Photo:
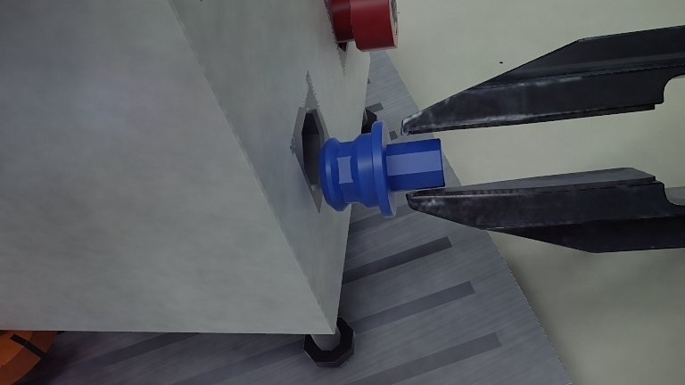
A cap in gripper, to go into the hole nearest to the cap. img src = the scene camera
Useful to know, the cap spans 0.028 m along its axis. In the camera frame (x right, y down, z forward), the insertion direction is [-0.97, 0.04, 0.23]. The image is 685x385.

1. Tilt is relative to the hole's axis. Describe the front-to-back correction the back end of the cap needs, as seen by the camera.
Leaning toward the camera
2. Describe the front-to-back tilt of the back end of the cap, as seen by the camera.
Leaning away from the camera
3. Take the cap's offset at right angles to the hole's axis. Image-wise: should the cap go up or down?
Up
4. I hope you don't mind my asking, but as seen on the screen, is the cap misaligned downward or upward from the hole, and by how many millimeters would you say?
Downward, 7 mm
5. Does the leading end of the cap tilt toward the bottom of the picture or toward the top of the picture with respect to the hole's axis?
down
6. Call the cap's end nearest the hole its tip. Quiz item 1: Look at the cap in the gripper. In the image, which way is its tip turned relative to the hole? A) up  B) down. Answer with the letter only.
B
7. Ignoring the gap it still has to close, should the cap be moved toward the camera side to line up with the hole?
No
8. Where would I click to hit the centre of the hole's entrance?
(313, 148)
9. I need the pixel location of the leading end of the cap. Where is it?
(326, 175)
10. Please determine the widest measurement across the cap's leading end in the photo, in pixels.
70
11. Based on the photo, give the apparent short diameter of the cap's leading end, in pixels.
16
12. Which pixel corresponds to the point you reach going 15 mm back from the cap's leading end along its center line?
(387, 168)
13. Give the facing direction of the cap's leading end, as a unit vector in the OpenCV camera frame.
[-0.97, 0.10, 0.20]
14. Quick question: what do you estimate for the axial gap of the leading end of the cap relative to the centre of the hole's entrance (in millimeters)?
5
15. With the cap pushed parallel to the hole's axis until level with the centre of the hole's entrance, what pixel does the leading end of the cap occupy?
(307, 176)
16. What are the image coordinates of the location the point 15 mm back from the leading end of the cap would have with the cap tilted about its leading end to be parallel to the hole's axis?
(387, 172)
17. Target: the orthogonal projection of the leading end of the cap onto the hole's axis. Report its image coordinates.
(332, 147)
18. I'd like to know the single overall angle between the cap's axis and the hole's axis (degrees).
3.9
